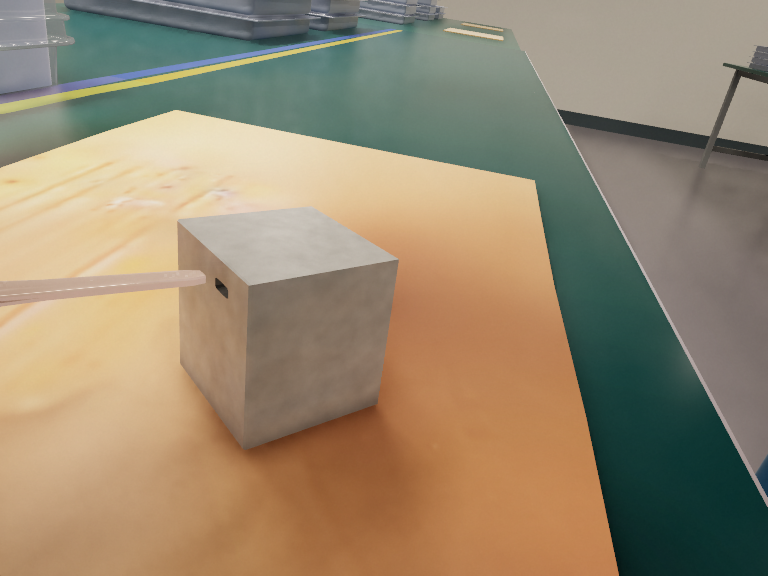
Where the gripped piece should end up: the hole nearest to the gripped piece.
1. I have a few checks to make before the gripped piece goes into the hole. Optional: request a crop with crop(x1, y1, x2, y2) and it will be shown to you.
crop(60, 180, 310, 430)
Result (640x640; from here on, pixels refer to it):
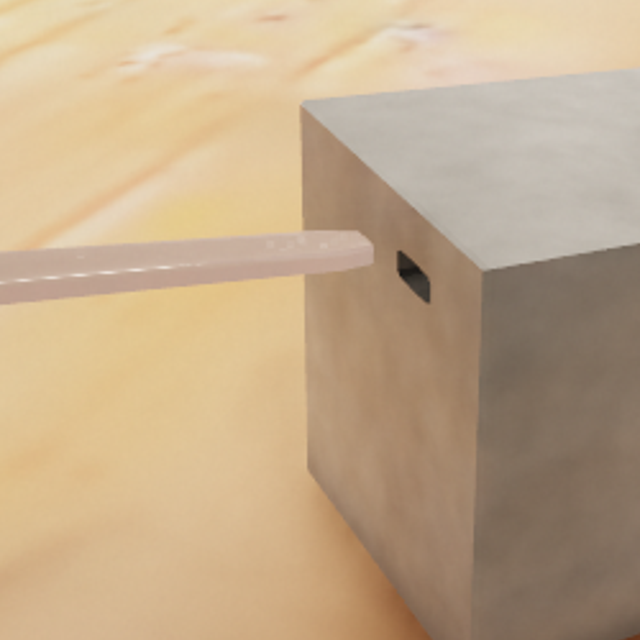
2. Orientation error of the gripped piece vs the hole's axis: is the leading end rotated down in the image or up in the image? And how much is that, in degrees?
4.0 deg down
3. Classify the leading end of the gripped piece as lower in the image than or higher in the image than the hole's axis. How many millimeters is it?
3.1 mm higher
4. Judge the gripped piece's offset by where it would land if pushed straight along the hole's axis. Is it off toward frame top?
Yes
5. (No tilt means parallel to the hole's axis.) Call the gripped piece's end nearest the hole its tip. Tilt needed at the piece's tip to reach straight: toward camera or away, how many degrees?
Toward, 4.5°
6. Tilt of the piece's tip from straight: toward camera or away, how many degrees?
Away, 4.5°
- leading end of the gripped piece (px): [363, 247]
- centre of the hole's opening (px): [413, 276]
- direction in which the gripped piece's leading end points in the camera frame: [0.75, -0.09, 0.65]
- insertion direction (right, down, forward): [0.79, -0.16, 0.59]
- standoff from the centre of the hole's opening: 3.7 mm
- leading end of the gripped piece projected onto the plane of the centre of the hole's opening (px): [406, 241]
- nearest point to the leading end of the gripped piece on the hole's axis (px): [371, 284]
